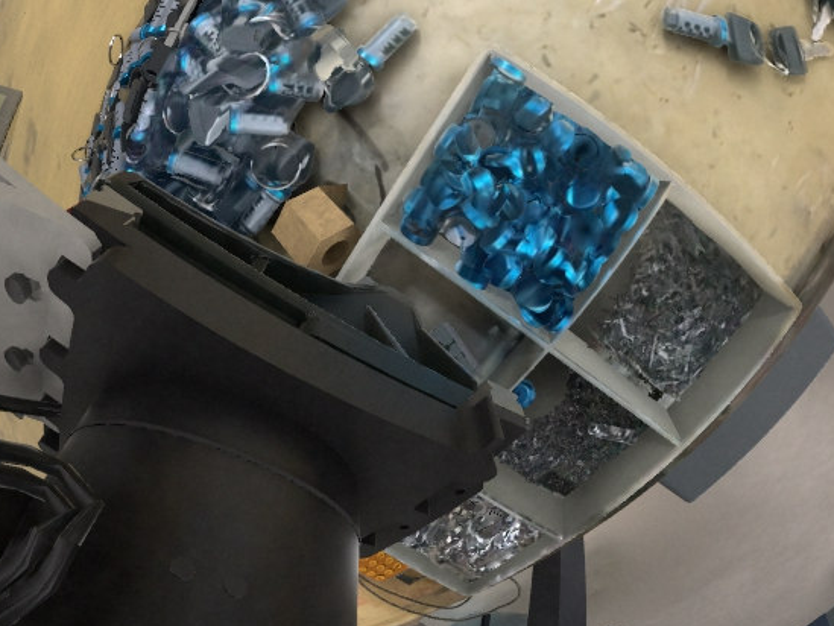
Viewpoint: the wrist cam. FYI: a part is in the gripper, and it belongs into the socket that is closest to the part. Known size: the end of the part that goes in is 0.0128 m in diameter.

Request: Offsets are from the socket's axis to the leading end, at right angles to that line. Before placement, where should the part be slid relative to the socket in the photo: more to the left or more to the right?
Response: It should be slid more to the right.
